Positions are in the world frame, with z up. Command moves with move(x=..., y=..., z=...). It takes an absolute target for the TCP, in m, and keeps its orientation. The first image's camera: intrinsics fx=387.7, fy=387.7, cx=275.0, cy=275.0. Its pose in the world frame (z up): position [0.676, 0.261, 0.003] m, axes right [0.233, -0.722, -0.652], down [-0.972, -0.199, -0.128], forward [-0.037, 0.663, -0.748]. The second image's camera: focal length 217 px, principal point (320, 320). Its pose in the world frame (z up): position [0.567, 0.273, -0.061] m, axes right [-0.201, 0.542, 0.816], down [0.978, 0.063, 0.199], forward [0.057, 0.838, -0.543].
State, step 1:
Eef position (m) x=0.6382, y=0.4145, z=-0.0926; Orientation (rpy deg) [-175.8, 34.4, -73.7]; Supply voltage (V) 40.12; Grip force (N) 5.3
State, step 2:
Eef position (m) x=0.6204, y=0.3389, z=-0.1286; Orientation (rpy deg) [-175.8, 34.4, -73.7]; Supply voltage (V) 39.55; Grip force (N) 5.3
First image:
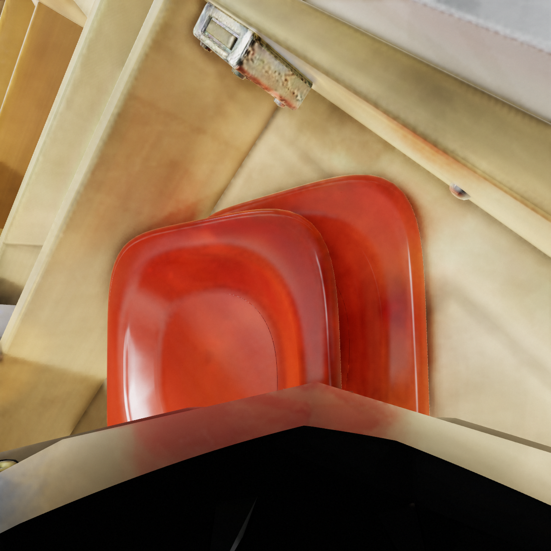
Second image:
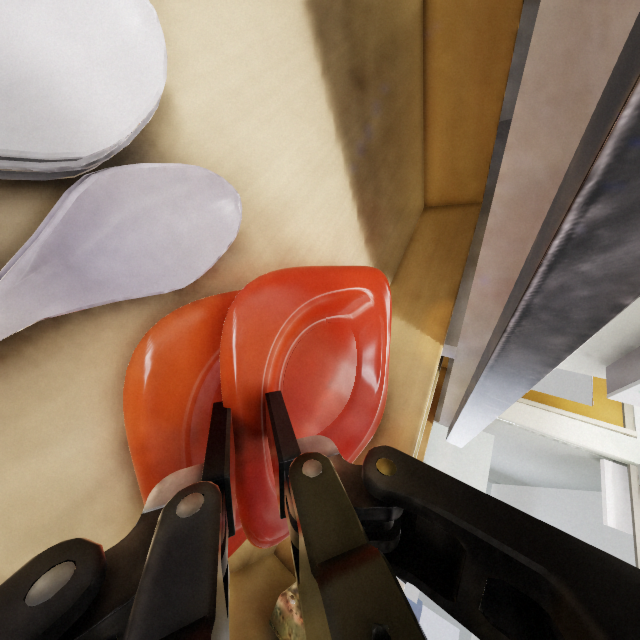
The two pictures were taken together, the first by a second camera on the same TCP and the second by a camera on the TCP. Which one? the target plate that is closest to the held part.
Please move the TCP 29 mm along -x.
move(x=0.5914, y=0.3389, z=-0.1286)

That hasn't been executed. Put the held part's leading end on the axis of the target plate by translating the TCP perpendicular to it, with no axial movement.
move(x=0.6403, y=0.3217, z=-0.1286)
